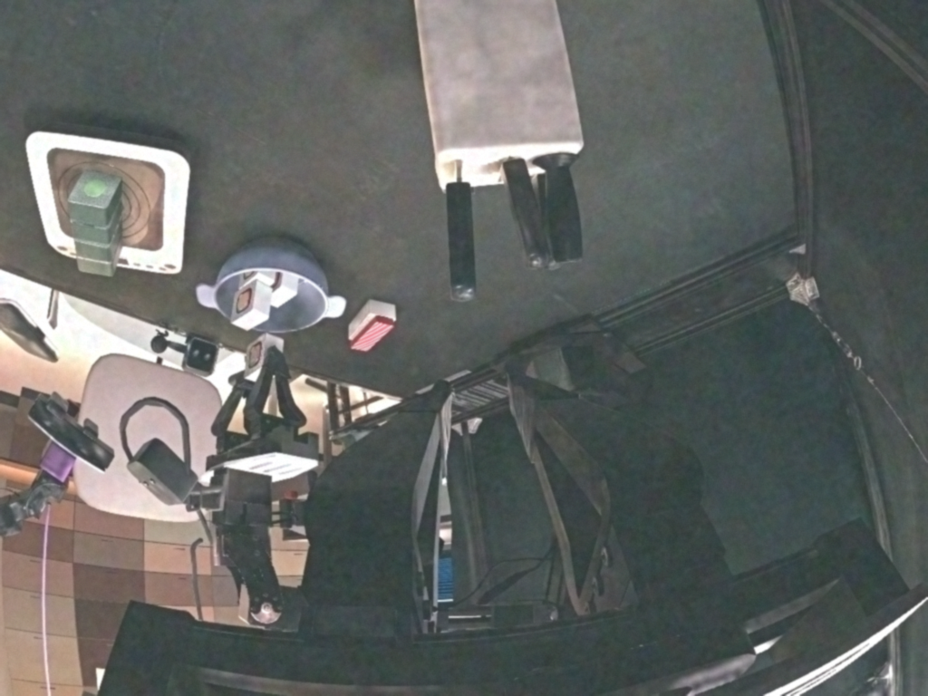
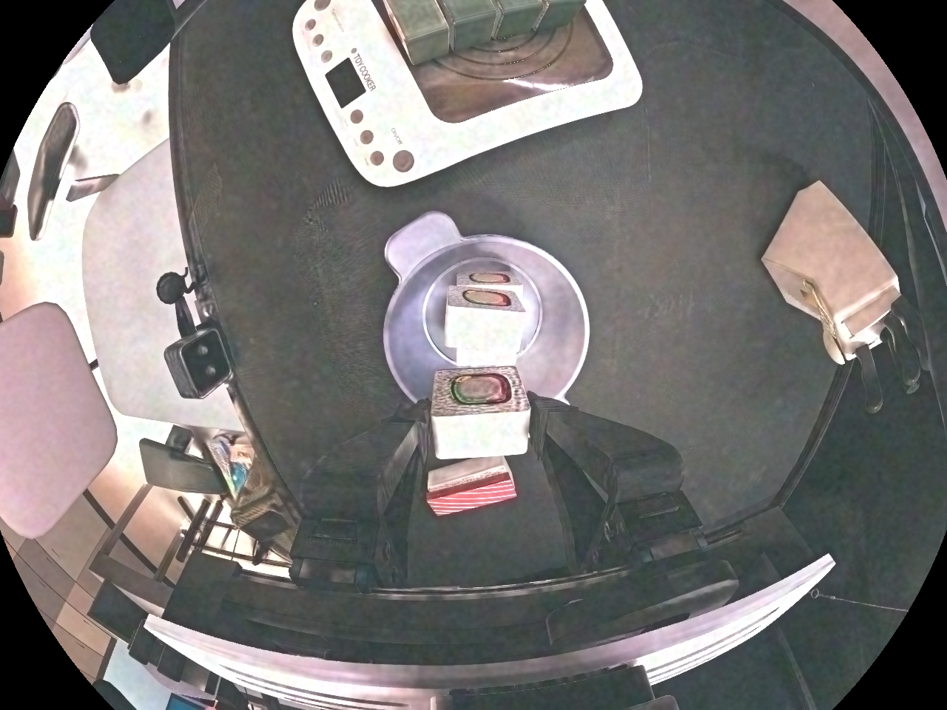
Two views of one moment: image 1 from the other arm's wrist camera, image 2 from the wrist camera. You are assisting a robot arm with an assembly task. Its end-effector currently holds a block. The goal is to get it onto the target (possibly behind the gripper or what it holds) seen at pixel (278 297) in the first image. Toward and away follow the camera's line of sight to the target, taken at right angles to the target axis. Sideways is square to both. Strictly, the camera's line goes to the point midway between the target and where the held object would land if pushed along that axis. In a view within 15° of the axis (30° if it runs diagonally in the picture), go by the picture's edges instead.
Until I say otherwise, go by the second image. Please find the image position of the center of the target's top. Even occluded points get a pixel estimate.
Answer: x=487, y=350
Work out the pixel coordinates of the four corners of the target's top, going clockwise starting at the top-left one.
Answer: x=457, y=334, x=517, y=333, x=515, y=365, x=457, y=366
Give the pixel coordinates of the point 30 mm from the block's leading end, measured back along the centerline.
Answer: x=481, y=425
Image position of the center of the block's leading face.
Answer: x=476, y=386
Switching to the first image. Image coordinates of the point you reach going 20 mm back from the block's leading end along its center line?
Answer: x=263, y=359
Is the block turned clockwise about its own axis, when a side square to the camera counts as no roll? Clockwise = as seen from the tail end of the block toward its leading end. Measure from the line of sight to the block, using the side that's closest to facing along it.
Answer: yes
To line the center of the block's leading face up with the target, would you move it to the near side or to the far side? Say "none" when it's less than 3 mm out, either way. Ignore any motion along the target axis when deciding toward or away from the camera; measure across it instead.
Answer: near side
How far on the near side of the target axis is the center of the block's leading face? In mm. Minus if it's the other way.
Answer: -6.1
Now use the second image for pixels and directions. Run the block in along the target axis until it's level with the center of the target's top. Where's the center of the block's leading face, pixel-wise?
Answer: x=470, y=343
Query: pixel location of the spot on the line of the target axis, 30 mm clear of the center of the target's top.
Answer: x=492, y=375
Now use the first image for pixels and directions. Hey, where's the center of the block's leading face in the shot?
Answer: x=265, y=341
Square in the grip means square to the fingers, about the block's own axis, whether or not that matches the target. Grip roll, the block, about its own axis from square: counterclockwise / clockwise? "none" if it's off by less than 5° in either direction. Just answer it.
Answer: none
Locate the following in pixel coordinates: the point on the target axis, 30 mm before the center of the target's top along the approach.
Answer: x=276, y=323
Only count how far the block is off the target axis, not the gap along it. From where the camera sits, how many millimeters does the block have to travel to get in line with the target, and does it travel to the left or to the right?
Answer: 9.1 mm, to the right
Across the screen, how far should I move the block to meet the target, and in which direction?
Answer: 9.1 mm to the right
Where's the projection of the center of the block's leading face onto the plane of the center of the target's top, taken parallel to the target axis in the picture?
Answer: x=269, y=300
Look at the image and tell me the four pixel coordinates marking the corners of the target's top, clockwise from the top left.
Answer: x=260, y=301, x=280, y=286, x=296, y=294, x=277, y=308
